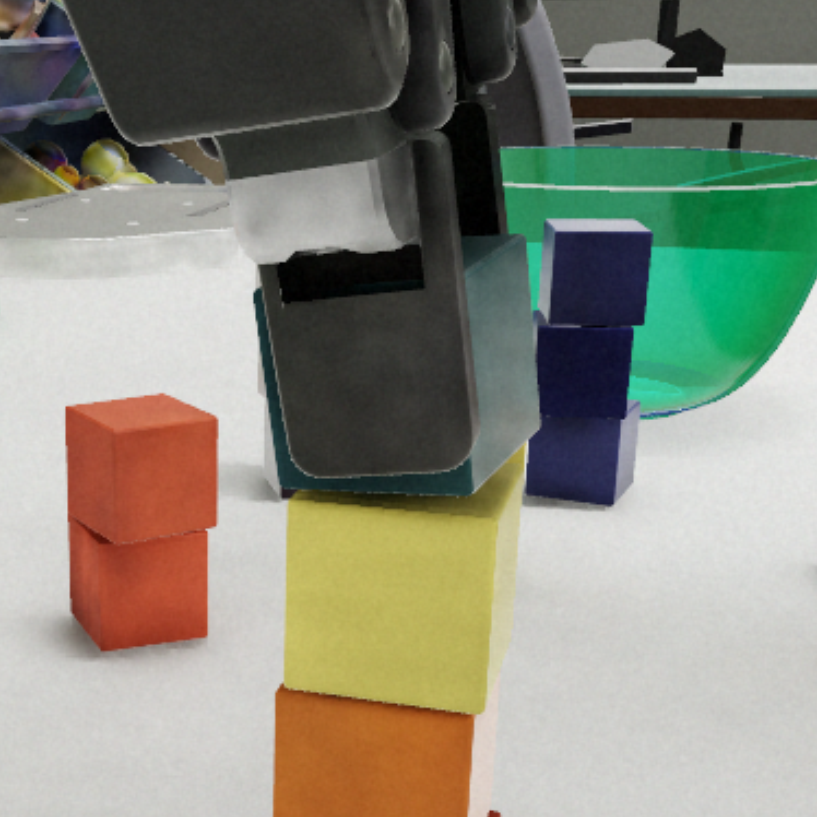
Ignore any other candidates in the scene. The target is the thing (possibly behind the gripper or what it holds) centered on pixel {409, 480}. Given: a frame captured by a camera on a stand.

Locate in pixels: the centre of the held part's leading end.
(411, 459)
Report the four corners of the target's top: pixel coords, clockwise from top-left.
(333, 446), (526, 462), (498, 520), (283, 499)
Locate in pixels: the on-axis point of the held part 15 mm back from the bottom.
(399, 344)
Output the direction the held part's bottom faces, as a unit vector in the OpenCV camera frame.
[0.16, 0.93, 0.34]
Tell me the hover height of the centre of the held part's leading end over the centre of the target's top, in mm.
2.7
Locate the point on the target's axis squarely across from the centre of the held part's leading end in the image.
(410, 459)
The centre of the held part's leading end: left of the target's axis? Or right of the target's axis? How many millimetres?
0.2 mm right
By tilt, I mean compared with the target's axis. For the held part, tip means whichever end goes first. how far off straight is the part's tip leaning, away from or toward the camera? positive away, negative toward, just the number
+3°
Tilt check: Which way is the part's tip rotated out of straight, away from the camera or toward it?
The tip is rotated 3° away from the camera.
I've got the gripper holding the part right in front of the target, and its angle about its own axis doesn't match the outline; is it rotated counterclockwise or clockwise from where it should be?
It's rotated 12° clockwise from where it should be.
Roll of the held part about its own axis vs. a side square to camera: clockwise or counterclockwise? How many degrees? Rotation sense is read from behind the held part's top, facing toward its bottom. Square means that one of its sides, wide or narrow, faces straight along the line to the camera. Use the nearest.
25 degrees clockwise
